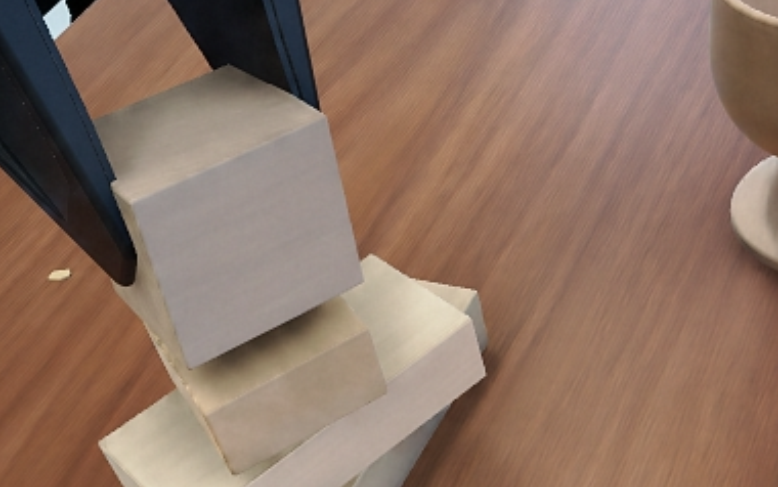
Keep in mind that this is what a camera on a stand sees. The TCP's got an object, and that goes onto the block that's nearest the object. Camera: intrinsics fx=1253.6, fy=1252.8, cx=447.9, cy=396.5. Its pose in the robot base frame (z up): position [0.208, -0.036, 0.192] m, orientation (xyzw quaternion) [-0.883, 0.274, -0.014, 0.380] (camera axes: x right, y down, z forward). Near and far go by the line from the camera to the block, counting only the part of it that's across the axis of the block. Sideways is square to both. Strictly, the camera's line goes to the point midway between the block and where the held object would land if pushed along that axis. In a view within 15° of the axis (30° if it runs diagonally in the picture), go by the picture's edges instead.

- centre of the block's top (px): (250, 320)
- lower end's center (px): (238, 288)
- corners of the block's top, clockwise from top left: (137, 313), (292, 235), (370, 326), (202, 416)
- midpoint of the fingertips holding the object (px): (234, 214)
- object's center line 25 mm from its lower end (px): (192, 144)
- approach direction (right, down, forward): [0.18, 0.68, 0.71]
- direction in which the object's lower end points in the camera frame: [0.16, 0.77, 0.62]
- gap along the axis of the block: 0.007 m
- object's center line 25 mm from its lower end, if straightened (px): (184, 157)
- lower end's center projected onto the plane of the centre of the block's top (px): (251, 321)
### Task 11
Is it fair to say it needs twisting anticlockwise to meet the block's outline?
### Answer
No
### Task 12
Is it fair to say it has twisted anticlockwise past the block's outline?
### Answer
Yes
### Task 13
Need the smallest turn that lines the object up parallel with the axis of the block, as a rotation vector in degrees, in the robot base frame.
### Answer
[6, -5, 0]
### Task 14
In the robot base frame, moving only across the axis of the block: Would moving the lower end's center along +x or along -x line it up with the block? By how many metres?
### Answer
0.000 m
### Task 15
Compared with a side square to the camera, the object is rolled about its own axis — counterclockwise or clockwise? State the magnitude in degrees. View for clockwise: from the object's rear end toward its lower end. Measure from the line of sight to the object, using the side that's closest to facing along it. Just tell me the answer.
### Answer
counterclockwise, 17°
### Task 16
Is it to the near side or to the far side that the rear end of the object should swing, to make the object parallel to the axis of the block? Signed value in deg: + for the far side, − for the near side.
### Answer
-6
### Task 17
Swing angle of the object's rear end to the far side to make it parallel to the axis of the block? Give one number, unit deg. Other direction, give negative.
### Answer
-6
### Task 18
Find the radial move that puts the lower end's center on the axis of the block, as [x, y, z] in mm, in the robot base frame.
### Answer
[0.0, 0.4, 0.0]
